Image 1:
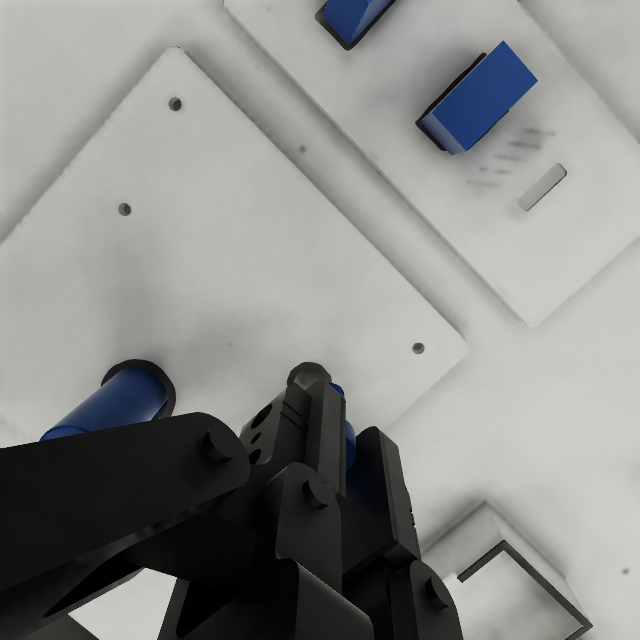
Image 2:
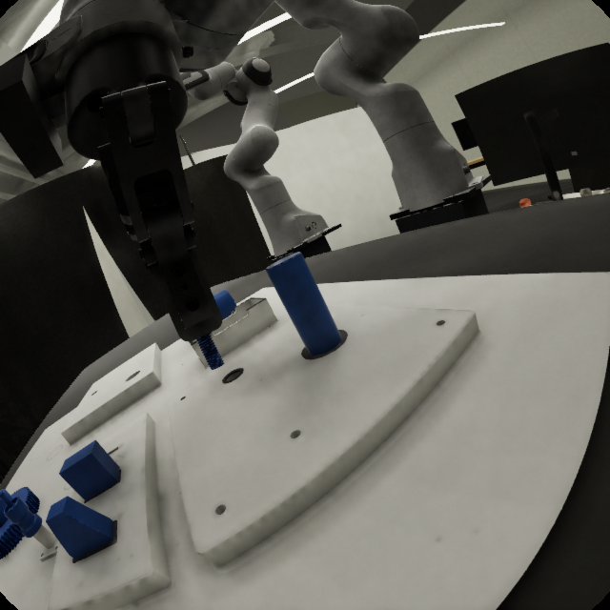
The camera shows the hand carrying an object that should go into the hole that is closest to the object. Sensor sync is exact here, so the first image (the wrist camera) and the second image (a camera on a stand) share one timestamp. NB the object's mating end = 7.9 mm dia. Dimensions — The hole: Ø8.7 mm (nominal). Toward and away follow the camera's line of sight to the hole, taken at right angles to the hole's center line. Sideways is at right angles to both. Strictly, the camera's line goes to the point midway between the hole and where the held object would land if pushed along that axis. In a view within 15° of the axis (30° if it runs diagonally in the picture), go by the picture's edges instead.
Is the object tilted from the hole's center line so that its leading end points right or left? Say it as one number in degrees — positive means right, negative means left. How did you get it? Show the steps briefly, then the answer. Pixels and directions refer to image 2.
Leading end at (217, 366)
10 mm back along its center line: (208, 348)
If it were straight, that would be at (207, 350)
The difference has a component of 1.9 px right
At about 1.99 px/mm, that's 1.9 / 1.99 = 1.0 mm
Its back end leans asin(1.0 / 10) = 6° that way, so its leading end points left
Final answer: -6
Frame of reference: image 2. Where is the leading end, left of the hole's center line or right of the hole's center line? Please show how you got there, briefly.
Leading end at (217, 366), hole at (232, 375)
Gap along the axis ≈ 6.9 mm
Pushed straight in, it lands at (224, 377)
Its miss has a component of 7.7 px left
Scale that way ≈ 1.96 px/mm
Offset = 7.7 / 1.96 = 3.9 mm
Final answer: Left
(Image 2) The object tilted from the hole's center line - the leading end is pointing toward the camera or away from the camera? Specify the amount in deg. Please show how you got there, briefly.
Leading end at (217, 366)
10 mm back along its center line: (208, 348)
If it were straight, that would be at (207, 350)
The difference has a component of 0.5 px away from the camera
At about 0.47 px/mm, that's 0.5 / 0.47 = 1.1 mm
Its back end leans asin(1.1 / 10) = 6° that way, so its leading end points toward the camera
Final answer: Toward, 6°
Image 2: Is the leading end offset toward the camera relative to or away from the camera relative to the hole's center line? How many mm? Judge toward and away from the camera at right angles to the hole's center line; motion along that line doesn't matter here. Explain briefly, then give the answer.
Image 2: leading end at (217, 366), hole at (232, 375)
Image 1: leading end at (329, 394), hole at (309, 384)
Let g be the gap along the axis, d the offset away from image 2's camera, and s the offset to the right in image 2
s ≈ -4.0 mm
In image 2 it looks 7.9 mm out along the axis: 0.94 g + 0.35 d + 0.01 s = 7.9
In image 1 it looks 5.8 mm across the axis (right is positive): 0.76 d - 0.65 s = 5.8
Solving: g = 6.9 mm, d = 4.2 mm
Final answer: Away, 4.2 mm
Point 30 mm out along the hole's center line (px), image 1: (303, 428)
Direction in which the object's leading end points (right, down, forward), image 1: [0.02, -0.37, 0.93]
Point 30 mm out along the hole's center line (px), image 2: (201, 324)
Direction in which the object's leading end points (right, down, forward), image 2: [0.40, 0.91, 0.12]
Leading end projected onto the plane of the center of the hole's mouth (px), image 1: (330, 385)
